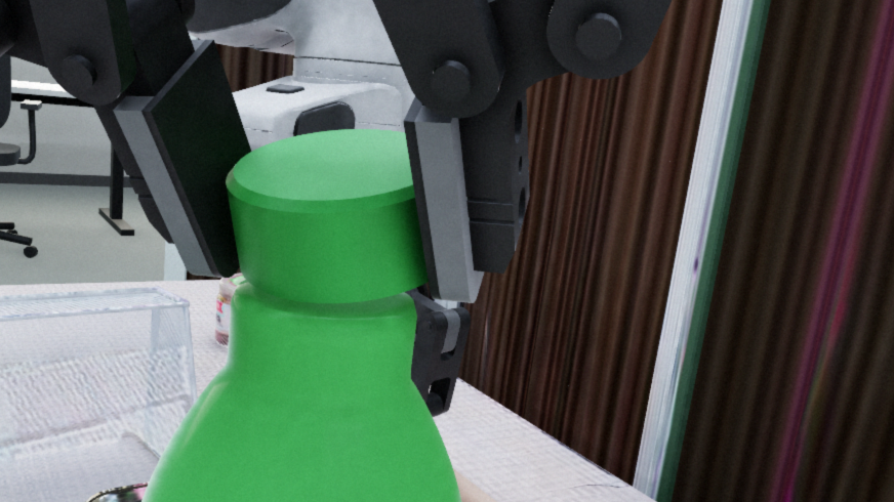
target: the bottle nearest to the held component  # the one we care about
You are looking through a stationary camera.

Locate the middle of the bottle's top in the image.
[326, 293]
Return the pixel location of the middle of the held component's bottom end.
[348, 250]
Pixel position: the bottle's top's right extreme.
[416, 302]
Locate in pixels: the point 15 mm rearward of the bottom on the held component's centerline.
[341, 174]
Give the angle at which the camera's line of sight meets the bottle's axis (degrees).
75 degrees
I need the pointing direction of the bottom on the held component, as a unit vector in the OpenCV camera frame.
[0.05, 0.89, 0.46]
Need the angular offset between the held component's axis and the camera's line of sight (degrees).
65 degrees
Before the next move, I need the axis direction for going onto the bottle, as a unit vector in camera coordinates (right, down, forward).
[-0.11, 0.97, 0.23]
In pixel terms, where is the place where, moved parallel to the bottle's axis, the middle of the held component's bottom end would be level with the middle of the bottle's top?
[344, 291]
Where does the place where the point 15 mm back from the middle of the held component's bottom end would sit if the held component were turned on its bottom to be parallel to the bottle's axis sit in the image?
[356, 169]
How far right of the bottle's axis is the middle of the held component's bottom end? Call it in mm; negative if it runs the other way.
3.3
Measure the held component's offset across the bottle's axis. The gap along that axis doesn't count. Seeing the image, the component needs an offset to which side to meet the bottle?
The left
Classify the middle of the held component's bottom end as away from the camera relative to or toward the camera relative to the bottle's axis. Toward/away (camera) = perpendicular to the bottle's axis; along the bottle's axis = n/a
away
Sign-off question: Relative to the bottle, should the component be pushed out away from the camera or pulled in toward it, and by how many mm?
In toward the camera, 3.1 mm
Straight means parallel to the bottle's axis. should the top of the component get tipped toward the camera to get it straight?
no
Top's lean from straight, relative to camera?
14° toward the camera.
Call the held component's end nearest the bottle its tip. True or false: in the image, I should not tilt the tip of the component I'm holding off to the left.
False
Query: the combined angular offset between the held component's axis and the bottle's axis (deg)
17 degrees
